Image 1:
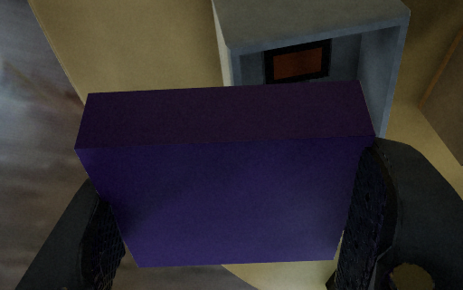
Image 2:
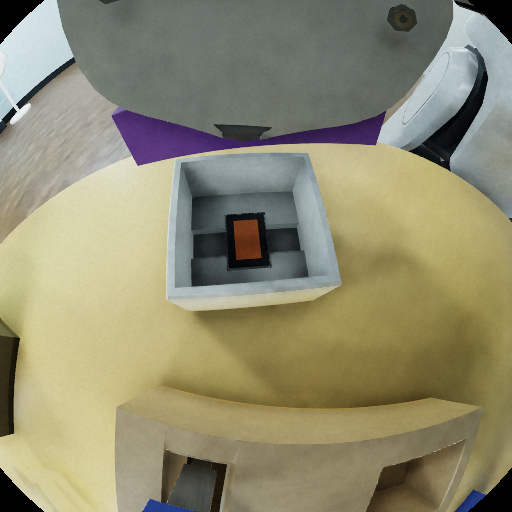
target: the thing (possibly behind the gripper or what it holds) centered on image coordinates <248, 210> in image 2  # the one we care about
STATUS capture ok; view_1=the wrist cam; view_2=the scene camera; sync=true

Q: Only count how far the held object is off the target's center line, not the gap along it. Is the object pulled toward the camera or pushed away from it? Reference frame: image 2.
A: pushed
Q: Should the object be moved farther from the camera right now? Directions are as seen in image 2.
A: No
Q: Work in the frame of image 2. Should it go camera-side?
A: Yes.
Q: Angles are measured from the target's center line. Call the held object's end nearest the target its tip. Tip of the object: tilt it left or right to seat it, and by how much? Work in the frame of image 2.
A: Left by 8°
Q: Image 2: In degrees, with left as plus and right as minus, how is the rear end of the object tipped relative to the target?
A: +8°
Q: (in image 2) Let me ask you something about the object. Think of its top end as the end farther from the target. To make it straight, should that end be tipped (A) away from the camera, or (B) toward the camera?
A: B
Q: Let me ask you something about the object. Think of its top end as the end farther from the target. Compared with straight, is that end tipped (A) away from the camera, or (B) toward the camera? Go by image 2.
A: A
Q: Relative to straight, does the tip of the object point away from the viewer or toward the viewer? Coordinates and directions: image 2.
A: toward
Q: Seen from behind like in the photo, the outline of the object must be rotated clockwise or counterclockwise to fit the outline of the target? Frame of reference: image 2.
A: counterclockwise
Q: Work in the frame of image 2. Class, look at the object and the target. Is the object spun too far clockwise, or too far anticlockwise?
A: clockwise
